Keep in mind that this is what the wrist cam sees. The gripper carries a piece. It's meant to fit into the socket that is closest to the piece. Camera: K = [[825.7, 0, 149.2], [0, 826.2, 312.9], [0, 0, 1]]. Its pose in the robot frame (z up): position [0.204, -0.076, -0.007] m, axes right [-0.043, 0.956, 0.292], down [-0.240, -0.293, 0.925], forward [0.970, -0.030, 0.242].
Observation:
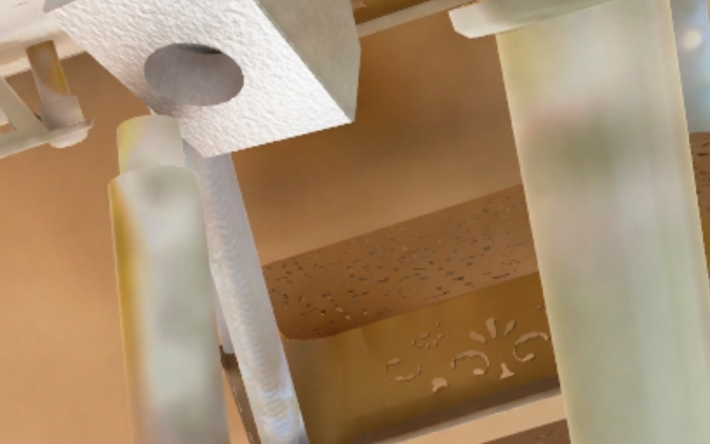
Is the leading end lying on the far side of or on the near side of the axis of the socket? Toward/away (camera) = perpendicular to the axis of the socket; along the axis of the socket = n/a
far side
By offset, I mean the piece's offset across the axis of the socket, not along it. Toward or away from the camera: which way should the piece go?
Toward the camera
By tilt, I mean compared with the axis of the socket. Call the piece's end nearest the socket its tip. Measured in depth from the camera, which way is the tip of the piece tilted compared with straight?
Toward the camera
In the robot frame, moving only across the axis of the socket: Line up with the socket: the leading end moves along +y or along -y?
+y
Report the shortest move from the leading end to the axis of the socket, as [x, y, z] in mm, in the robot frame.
[-12.2, 9.2, -3.8]
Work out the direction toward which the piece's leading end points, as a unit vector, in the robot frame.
[0.41, 0.19, -0.89]
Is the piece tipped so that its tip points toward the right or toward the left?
Its tip points toward the left.
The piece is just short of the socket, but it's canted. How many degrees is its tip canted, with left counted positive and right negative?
+15°
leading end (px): (148, 128)
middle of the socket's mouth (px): (193, 76)
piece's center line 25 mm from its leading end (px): (159, 243)
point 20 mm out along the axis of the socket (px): (178, 165)
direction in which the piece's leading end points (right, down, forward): [-0.10, -0.98, 0.17]
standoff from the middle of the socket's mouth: 4.6 mm
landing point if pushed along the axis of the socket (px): (151, 109)
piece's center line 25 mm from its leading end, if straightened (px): (128, 235)
